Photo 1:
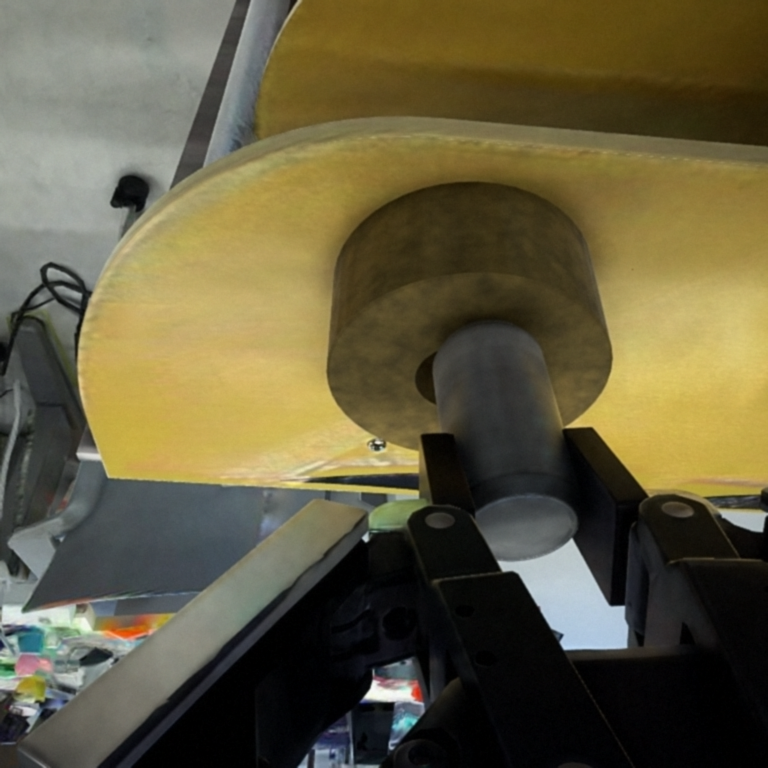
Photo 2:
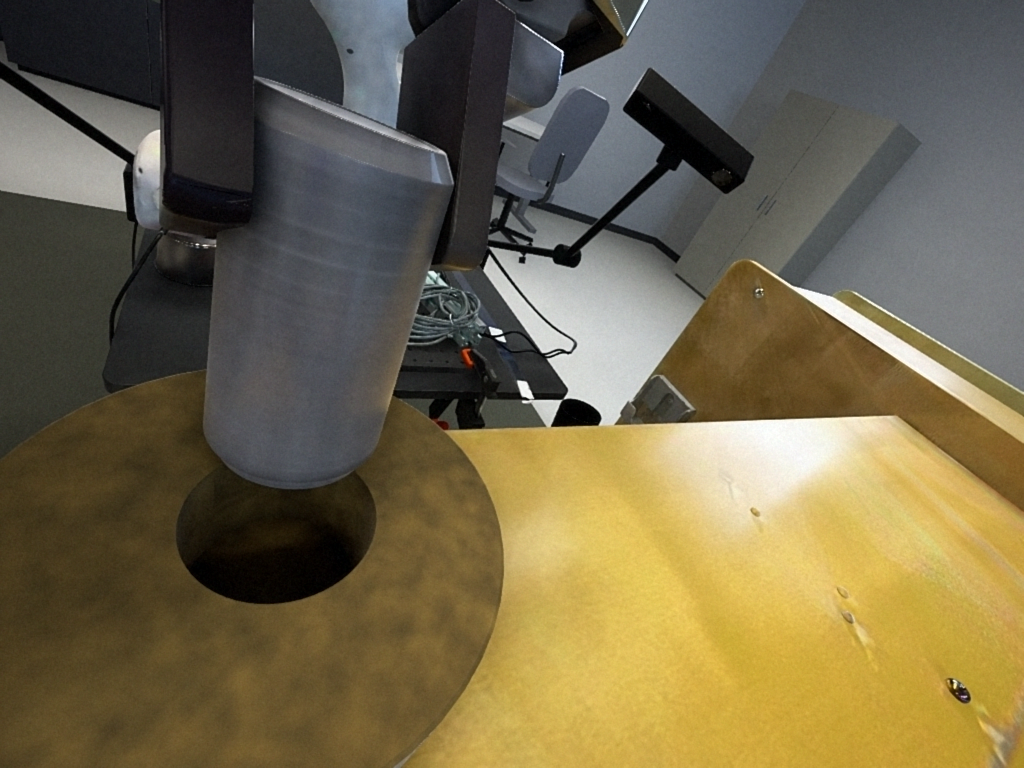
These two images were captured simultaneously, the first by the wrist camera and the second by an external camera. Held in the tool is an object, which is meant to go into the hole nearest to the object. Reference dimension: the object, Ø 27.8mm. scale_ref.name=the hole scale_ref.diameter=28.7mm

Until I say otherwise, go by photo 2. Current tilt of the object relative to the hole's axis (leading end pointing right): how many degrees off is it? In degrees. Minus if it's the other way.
0

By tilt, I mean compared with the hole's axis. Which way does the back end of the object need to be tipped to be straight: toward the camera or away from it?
The back end needs to be tipped toward the camera.

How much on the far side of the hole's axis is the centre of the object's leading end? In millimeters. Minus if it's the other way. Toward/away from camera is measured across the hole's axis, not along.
13.3

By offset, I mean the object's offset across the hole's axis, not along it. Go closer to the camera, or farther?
Closer.
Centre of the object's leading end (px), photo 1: [485, 355]
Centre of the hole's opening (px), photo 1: [467, 378]
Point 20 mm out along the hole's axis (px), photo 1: [472, 439]
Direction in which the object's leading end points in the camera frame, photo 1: [-0.04, -0.69, 0.72]
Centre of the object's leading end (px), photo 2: [295, 441]
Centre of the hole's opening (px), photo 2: [286, 515]
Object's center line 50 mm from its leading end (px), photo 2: [351, 148]
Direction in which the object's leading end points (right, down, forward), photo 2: [-0.36, 0.83, 0.43]
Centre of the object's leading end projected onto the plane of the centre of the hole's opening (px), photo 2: [293, 452]
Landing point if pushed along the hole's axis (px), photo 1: [484, 347]

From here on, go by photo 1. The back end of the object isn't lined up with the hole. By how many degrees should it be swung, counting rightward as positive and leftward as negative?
-4°

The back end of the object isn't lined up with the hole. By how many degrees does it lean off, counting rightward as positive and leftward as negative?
+4°
